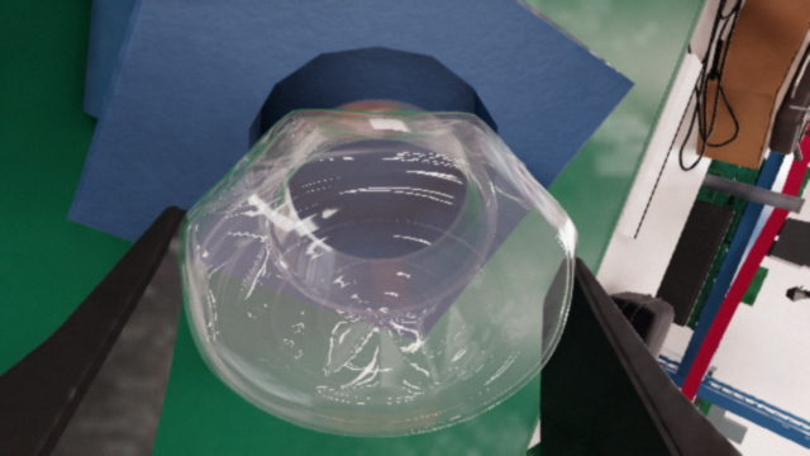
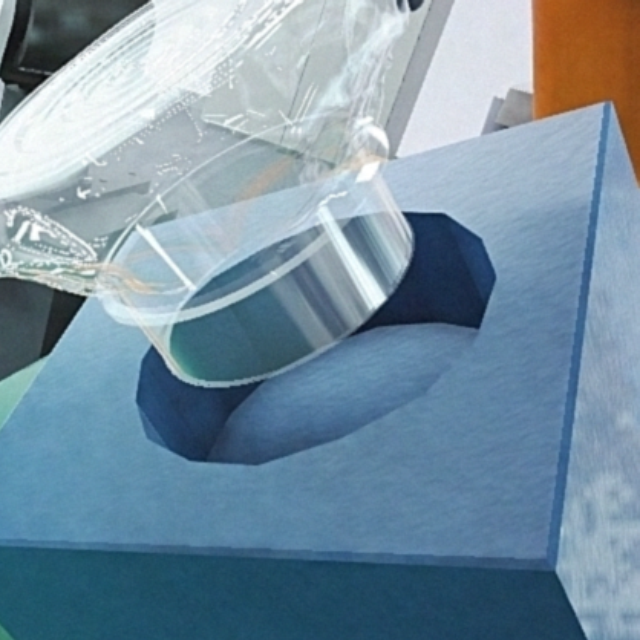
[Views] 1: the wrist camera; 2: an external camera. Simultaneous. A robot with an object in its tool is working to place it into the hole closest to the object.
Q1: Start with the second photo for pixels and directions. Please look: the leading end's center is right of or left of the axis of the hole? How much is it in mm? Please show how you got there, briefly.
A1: Leading end at (279, 289), hole at (297, 325)
Gap along the axis ≈ 7.1 mm
Pushed straight in, it lands at (298, 324)
Its miss has a component of 1.5 px right
Scale that way ≈ 6.56 px/mm
Offset = 1.5 / 6.56 = 0.2 mm
=> 0.2 mm right
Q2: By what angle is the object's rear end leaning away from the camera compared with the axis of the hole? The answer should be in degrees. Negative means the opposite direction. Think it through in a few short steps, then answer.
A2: If it were straight, the object would be seen about 60° from end-on
It's seen about 61° from end-on
Its rear end leans 61 - 60 = 1° farther from the camera, so its leading end points closer to the camera
=> 1
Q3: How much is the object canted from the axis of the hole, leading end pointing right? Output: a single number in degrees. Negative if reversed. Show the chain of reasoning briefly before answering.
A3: Leading end at (279, 289)
30 mm back along its center line: (178, 132)
If it were straight, that would be at (188, 126)
The difference has a component of 11.9 px left
At about 7.34 px/mm, that's 11.9 / 7.34 = 1.6 mm
Its rear end leans asin(1.6 / 30) = 3° that way, so its leading end points right
=> 3
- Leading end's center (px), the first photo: (378, 188)
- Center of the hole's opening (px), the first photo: (375, 173)
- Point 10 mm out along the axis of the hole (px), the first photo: (378, 195)
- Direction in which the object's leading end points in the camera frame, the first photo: [-0.05, -0.57, 0.82]
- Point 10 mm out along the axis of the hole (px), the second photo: (270, 276)
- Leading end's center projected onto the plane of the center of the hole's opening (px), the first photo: (376, 173)
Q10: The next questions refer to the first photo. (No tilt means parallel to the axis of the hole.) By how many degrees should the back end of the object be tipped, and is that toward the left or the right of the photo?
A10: 3°, toward the right.
